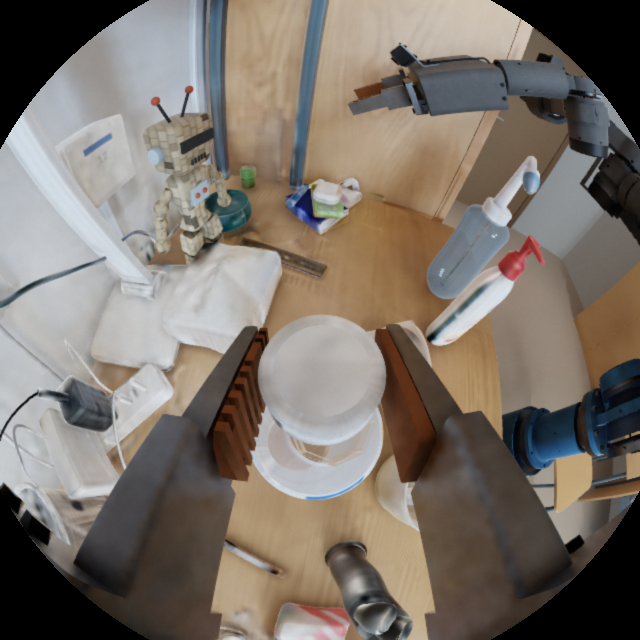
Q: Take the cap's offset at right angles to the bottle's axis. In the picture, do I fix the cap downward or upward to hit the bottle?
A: Fix it downward in the picture.

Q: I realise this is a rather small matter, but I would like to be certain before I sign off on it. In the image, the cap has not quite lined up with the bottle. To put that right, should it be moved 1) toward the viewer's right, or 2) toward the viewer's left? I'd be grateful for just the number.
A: 1

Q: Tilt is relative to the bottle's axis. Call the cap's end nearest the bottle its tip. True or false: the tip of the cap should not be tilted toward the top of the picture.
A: False

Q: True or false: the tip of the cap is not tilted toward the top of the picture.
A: True

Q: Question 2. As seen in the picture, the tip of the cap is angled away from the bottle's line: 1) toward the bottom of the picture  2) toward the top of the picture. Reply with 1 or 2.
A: 1

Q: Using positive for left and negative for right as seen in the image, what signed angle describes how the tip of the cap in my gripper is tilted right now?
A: -8°
